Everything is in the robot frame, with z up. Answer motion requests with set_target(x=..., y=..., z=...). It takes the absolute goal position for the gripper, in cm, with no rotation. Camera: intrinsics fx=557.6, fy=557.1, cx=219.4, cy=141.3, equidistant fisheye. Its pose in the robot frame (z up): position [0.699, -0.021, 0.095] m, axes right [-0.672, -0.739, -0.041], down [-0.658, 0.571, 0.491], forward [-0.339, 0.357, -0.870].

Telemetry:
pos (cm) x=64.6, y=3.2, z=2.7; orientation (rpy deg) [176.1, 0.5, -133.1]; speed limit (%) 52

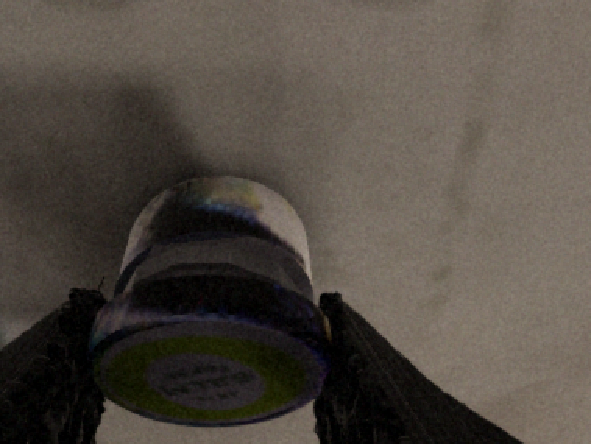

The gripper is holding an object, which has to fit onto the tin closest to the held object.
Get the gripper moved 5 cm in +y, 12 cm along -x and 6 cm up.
set_target(x=52.6, y=8.2, z=8.7)
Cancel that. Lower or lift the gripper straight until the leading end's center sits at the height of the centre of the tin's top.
set_target(x=64.6, y=3.2, z=1.8)
